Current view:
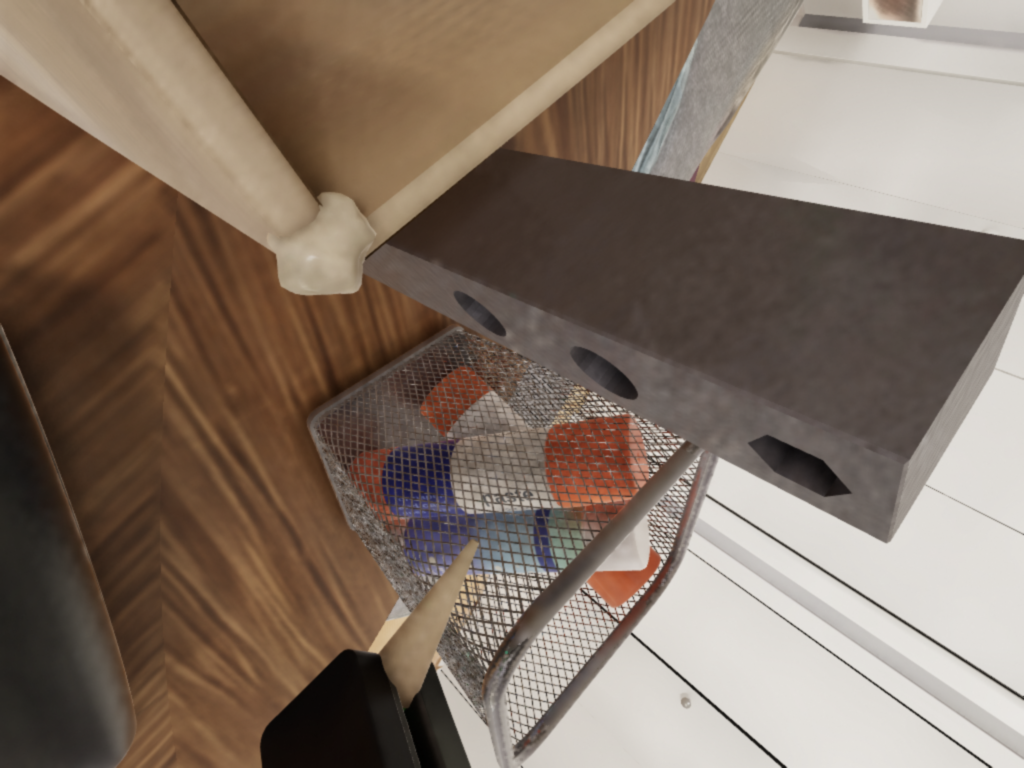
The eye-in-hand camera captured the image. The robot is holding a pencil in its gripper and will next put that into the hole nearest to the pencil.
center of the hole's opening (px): [603, 373]
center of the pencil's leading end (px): [475, 540]
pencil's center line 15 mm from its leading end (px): [424, 627]
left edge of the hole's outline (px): [569, 348]
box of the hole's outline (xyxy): [569, 346, 637, 399]
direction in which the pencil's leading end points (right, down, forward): [0.51, -0.85, 0.11]
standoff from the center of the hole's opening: 33 mm
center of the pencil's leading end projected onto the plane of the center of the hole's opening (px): [601, 375]
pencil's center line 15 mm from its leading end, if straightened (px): [413, 622]
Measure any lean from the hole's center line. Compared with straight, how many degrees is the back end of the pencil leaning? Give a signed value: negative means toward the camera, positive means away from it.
+5°
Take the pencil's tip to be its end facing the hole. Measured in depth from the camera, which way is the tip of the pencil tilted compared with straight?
Toward the camera
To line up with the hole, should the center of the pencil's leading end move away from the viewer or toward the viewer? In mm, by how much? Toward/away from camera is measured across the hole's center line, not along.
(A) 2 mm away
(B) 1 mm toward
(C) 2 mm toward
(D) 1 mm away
C
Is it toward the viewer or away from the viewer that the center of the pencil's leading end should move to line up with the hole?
toward
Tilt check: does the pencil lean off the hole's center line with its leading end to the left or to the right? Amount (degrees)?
7° left
